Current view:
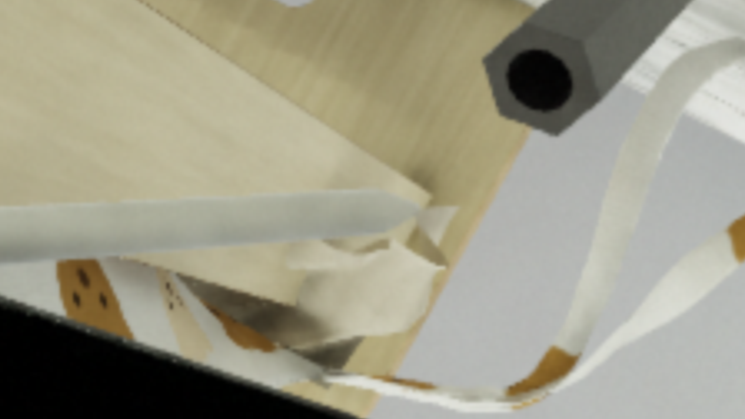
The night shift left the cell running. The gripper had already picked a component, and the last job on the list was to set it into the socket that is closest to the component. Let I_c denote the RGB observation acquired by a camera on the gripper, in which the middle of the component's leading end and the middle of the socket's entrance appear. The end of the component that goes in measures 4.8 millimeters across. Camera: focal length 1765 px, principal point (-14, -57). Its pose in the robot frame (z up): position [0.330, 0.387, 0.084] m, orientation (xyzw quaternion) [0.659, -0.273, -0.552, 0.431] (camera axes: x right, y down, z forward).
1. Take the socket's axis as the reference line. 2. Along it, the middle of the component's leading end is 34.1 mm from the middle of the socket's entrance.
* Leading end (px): (415, 208)
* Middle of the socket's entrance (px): (539, 80)
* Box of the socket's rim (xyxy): [506, 49, 572, 111]
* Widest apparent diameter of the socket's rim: 70 px
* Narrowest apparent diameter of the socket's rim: 58 px
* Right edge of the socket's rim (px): (572, 88)
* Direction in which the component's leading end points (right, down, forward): [0.70, 0.07, 0.72]
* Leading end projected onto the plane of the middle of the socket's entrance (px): (522, 102)
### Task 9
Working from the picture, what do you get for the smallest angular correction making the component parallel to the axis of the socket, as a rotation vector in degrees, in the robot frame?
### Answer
[16, -5, -13]
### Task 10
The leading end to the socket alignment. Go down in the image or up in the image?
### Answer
Up
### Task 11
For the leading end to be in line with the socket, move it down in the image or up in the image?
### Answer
Up
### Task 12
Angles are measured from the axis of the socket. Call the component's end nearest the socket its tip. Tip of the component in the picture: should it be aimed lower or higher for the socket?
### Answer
higher
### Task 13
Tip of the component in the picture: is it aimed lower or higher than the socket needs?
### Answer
lower
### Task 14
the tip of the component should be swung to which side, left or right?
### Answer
left
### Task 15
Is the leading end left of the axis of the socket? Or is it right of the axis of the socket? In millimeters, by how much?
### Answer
Left, 2 mm
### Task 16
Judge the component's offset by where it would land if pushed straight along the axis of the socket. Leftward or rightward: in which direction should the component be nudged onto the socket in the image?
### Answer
Rightward
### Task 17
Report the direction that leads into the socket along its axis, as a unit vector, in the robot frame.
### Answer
[-0.63, -0.56, -0.54]
